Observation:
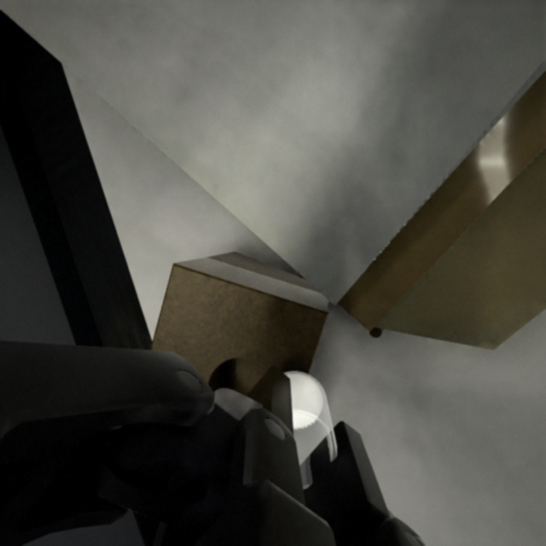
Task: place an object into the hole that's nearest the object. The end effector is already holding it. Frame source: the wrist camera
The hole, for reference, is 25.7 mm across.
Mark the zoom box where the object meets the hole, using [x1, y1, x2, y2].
[140, 216, 470, 546]
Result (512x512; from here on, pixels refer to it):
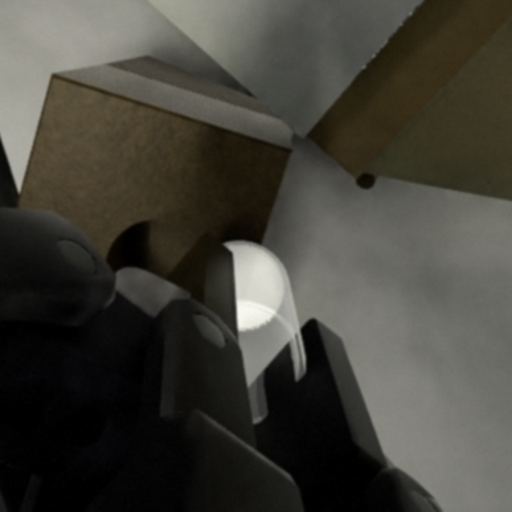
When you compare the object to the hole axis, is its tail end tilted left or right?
right
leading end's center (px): (240, 286)
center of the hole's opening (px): (158, 273)
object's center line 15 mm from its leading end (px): (239, 318)
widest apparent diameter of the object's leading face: 98 px
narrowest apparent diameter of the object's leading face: 93 px
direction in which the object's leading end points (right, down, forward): [0.06, -0.10, 0.99]
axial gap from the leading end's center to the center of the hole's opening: 2 mm
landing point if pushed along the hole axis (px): (240, 283)
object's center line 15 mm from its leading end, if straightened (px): (236, 318)
